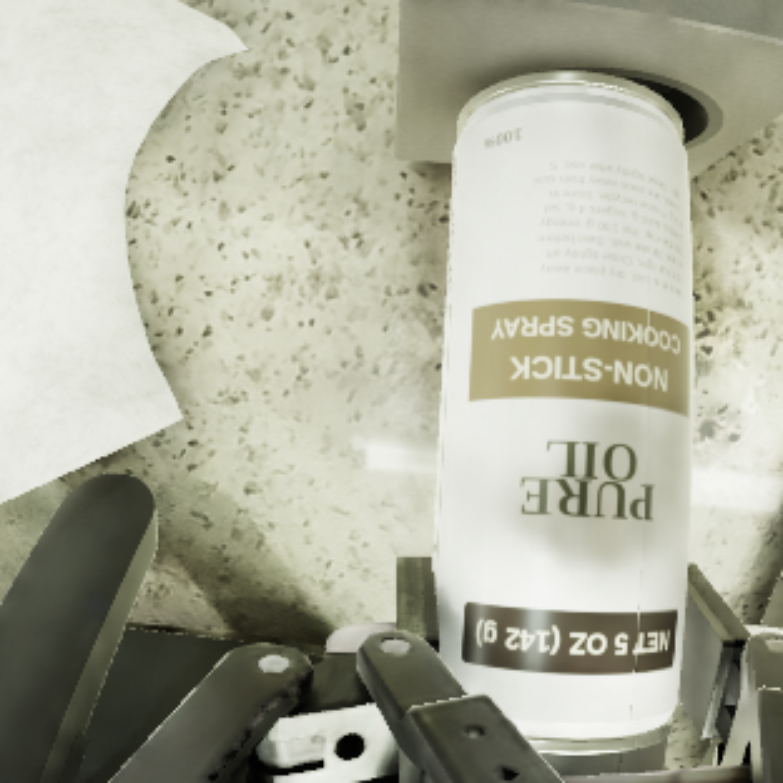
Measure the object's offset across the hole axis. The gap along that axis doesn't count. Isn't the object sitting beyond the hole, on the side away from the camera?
No
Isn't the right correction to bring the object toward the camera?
No
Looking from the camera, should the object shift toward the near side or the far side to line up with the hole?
Far side
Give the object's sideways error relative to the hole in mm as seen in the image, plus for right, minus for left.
-6.3 mm
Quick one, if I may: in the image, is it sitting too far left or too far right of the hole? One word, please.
left
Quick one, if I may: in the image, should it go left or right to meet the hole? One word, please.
right
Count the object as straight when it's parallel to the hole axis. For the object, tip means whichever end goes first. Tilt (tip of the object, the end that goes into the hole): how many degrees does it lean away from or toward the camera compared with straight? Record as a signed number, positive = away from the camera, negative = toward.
9°
